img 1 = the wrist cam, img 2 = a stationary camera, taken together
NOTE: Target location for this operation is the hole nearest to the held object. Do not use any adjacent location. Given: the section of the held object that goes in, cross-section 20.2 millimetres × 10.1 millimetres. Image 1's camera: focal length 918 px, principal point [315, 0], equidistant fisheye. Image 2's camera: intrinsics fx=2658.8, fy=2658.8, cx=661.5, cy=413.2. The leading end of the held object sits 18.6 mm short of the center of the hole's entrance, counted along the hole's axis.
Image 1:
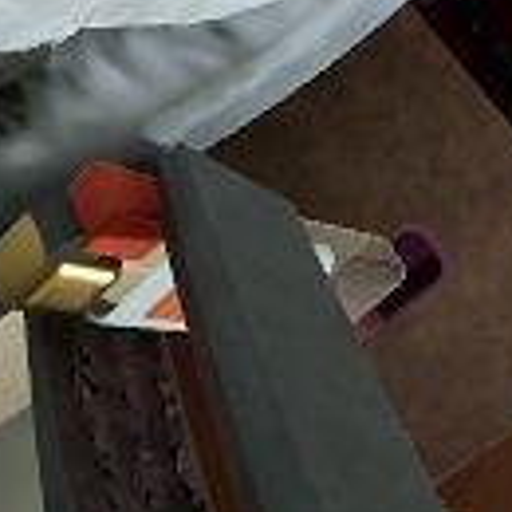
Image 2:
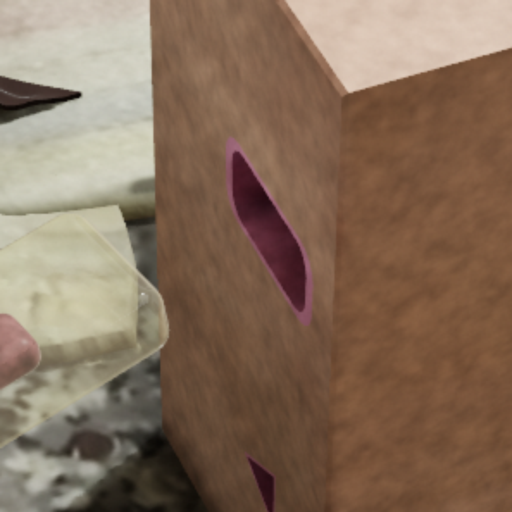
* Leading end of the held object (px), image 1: [360, 288]
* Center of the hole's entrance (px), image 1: [387, 281]
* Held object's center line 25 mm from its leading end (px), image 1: [277, 277]
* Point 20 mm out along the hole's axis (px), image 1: [358, 272]
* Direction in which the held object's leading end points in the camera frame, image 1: [0.54, 0.32, 0.78]
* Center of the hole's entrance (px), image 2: [268, 231]
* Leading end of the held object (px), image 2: [128, 270]
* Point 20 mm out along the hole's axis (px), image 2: [112, 277]
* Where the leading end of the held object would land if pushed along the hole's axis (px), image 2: [274, 227]
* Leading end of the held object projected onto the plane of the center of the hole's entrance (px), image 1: [386, 294]
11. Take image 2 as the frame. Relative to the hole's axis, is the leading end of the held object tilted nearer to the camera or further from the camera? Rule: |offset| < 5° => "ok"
ok
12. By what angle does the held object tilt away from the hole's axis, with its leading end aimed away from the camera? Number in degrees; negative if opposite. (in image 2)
2
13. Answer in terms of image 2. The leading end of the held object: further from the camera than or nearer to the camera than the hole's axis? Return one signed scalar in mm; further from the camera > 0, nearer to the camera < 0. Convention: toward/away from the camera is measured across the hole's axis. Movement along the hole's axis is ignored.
-2.7
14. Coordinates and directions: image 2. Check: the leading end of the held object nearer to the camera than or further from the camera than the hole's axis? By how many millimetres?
2.7 mm nearer
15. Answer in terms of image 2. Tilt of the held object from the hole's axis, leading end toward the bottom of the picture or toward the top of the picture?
Up
